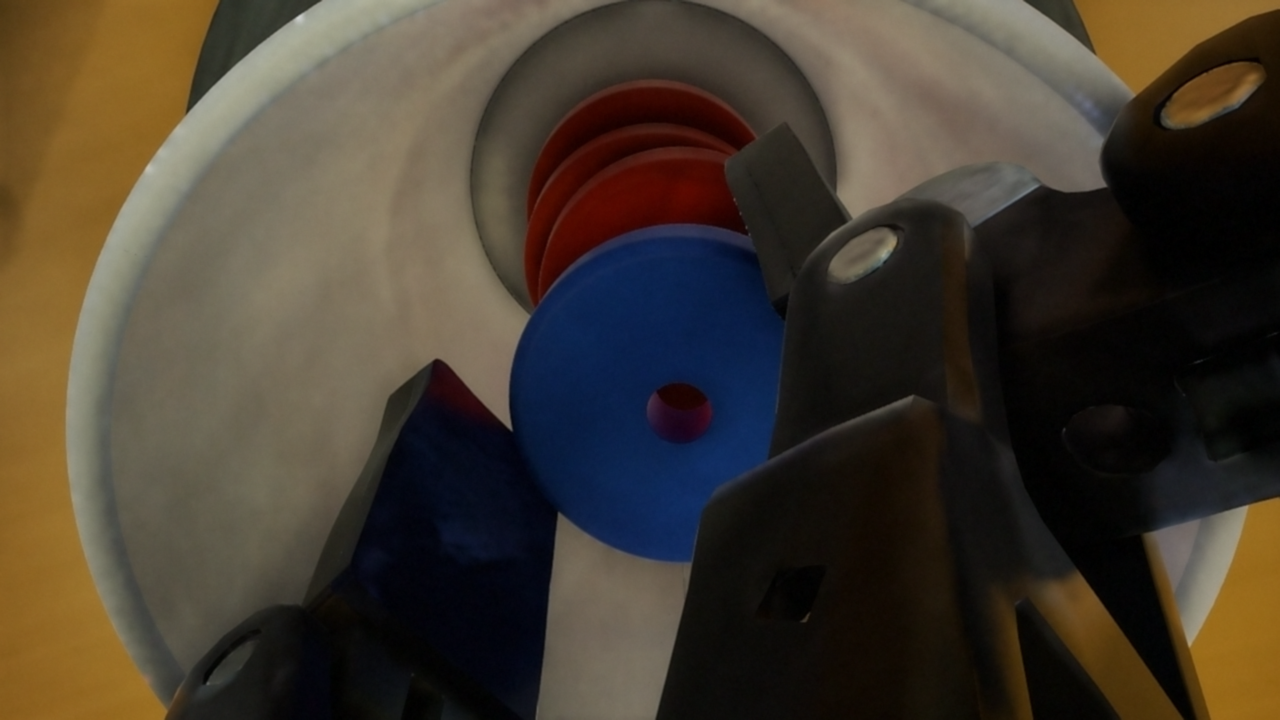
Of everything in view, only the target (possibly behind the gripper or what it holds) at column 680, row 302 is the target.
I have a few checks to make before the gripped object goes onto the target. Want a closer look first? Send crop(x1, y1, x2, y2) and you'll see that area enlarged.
crop(440, 30, 1130, 720)
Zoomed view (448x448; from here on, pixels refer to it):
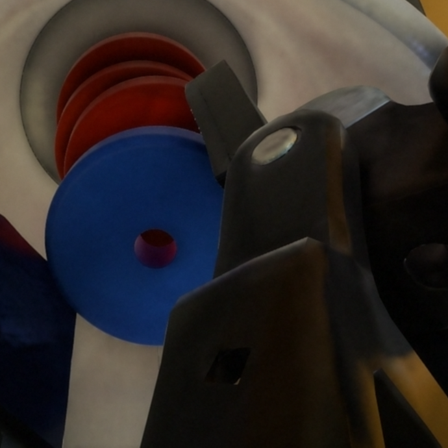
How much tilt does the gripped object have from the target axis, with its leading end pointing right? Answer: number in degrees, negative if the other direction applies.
5
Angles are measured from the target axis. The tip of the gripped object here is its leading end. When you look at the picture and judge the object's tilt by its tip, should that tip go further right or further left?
The tip should go further left.
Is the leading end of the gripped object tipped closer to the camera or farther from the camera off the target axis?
farther
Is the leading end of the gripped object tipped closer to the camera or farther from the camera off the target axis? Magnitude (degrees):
6° farther
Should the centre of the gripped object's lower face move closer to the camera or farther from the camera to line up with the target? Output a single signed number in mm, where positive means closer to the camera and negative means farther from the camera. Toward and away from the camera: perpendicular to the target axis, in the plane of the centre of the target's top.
2
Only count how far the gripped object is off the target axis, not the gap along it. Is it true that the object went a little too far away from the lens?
Yes
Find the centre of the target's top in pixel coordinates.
(155, 177)
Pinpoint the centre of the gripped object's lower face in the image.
(158, 228)
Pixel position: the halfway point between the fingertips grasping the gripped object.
(124, 193)
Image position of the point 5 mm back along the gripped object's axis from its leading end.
(156, 238)
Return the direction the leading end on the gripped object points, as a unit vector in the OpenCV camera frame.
[0.10, -0.32, 0.94]
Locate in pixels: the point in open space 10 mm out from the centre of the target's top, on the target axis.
(157, 196)
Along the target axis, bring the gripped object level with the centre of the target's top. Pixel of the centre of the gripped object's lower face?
(155, 187)
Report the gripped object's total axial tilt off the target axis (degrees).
7
